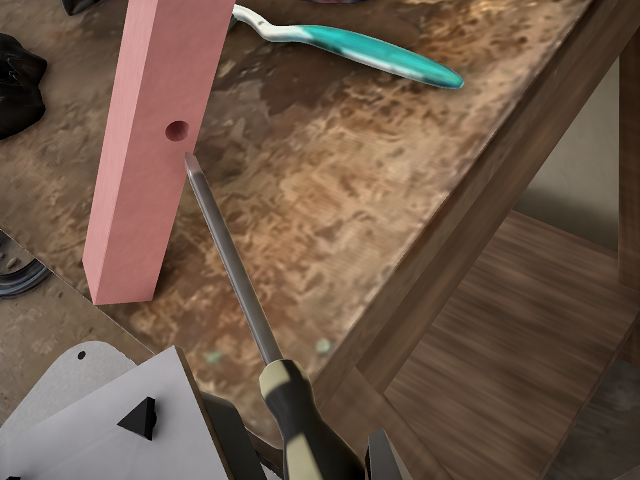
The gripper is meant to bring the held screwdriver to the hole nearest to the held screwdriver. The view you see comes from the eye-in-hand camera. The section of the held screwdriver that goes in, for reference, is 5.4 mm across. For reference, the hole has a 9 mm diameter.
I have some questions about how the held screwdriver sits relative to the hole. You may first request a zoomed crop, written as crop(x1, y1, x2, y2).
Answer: crop(110, 90, 220, 200)
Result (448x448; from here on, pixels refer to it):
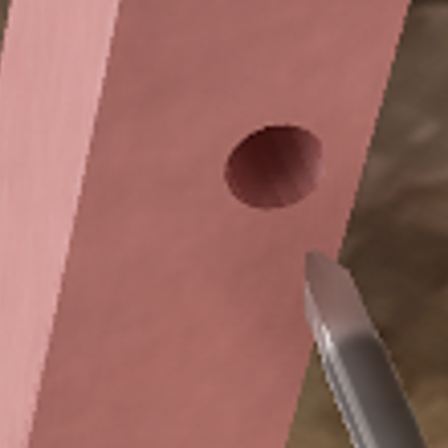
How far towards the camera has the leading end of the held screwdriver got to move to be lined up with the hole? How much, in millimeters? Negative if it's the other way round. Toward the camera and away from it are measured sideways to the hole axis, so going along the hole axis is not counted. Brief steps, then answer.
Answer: Leading end at (310, 254), hole at (276, 167)
Gap along the axis ≈ 8.5 mm
Pushed straight in, it lands at (284, 195)
Its miss has a component of 29.2 px farther from the camera
Scale that way ≈ 9.14 px/mm
Offset = 29.2 / 9.14 = 3.2 mm
Answer: 3.2
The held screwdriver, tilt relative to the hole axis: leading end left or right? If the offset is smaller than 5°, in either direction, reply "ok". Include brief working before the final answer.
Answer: Leading end at (310, 254)
20 mm back along its center line: (375, 409)
If it were straight, that would be at (378, 404)
The difference has a component of 4.2 px left
At about 12.43 px/mm, that's 4.2 / 12.43 = 0.3 mm
Its back end leans asin(0.3 / 20) = 1° that way, so its leading end points right
Answer: ok
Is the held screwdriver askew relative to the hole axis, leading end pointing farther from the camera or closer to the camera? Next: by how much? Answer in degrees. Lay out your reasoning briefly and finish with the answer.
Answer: If it were straight, the held screwdriver would be seen about 41° from end-on
It's seen about 42° from end-on
Its back end leans 42 - 41 = 1° farther from the camera, so its leading end points closer to the camera
Answer: 1° closer
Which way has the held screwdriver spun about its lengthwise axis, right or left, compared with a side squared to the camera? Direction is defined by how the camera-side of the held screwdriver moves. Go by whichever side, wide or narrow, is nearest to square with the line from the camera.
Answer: Right
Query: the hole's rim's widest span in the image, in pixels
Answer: 104
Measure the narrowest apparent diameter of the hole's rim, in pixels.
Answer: 81
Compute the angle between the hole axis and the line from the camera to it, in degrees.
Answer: 39
